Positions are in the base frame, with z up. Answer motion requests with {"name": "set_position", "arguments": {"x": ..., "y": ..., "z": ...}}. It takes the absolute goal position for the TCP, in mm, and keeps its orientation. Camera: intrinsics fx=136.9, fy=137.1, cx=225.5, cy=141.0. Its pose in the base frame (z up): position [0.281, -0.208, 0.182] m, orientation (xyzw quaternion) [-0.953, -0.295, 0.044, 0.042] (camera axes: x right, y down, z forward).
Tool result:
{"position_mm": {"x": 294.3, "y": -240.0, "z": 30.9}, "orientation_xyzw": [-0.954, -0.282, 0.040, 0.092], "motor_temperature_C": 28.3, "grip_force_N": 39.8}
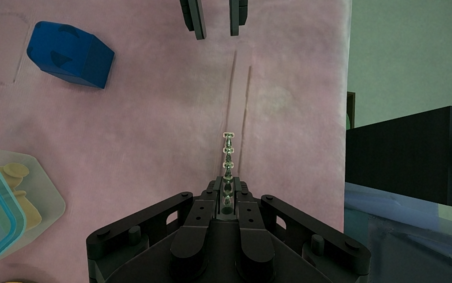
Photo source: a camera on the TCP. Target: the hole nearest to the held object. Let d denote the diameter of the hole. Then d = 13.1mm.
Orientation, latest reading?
[-0.954, -0.282, 0.040, 0.092]
